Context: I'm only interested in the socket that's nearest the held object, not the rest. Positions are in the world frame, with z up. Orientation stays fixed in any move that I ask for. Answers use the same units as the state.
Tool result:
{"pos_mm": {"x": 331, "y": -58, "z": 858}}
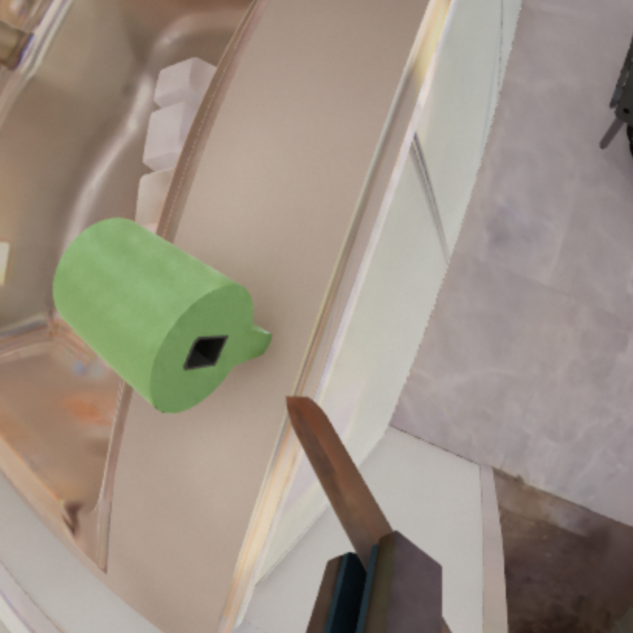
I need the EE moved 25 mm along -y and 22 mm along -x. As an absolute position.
{"x": 309, "y": -83, "z": 858}
